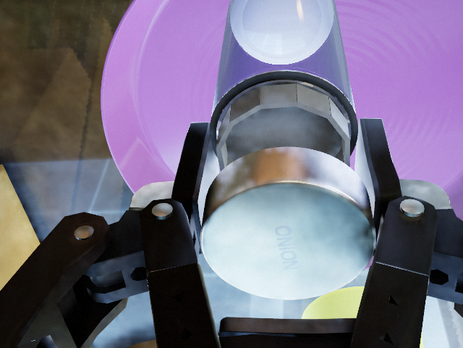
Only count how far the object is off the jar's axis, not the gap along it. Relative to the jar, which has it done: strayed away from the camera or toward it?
away
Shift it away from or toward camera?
Toward
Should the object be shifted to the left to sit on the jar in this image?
Yes
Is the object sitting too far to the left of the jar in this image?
No
